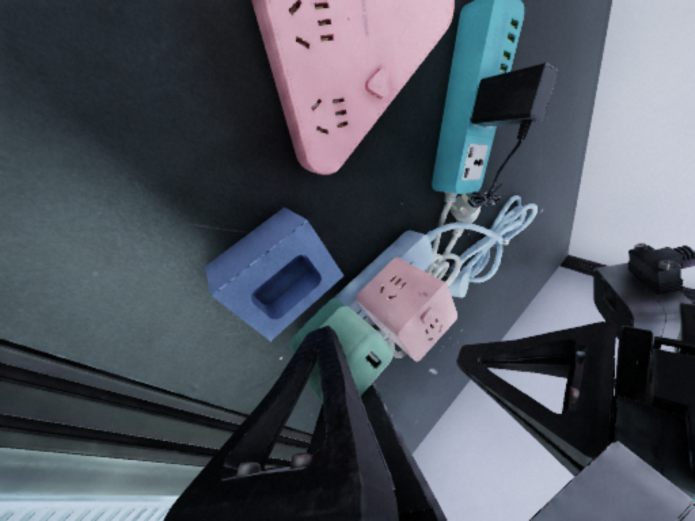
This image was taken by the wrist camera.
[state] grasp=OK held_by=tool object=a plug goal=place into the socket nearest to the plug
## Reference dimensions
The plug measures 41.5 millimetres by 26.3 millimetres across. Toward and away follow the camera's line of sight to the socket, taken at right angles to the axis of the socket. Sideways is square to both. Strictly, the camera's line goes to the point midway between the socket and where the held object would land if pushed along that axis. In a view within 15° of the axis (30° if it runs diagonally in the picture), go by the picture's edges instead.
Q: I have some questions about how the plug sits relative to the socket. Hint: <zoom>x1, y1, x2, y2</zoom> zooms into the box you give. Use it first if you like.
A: <zoom>220, 220, 470, 470</zoom>
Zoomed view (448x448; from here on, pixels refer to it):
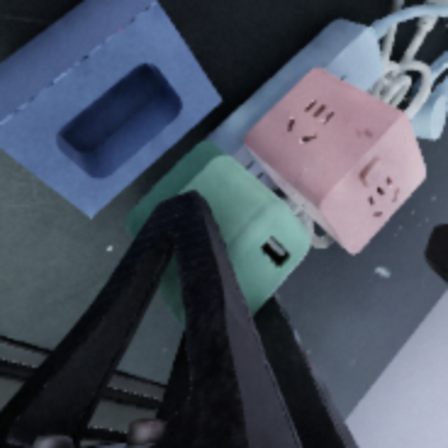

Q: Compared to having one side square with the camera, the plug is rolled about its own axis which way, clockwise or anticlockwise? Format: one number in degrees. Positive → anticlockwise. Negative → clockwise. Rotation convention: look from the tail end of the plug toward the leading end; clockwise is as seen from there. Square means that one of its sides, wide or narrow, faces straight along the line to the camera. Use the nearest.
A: 5

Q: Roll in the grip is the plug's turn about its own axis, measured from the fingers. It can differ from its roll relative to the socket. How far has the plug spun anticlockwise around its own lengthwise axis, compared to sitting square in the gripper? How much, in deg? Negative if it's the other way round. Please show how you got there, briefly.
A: Across its leading end, its midline runs from (154, 189) to (181, 162)
Square in the fingers, that would run from (154, 189) to (181, 163)
So it's rolled about 1° anticlockwise
=> 1

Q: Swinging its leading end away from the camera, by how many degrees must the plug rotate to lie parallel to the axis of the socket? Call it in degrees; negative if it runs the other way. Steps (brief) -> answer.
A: If it were straight, the plug would be seen about 44° from end-on
It's seen about 37° from end-on
Its tail end leans 44 - 37 = 7° nearer to the camera, so its leading end points further from the camera
=> -7

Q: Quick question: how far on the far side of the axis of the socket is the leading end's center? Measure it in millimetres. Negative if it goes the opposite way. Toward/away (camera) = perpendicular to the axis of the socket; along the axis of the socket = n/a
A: 22.8

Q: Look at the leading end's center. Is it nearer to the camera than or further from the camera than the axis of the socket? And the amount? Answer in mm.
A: 22.8 mm further
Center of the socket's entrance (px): (123, 122)
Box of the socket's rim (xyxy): [47, 56, 187, 185]
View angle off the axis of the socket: 35°
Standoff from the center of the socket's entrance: 14.3 mm
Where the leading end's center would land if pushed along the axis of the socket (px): (152, 157)
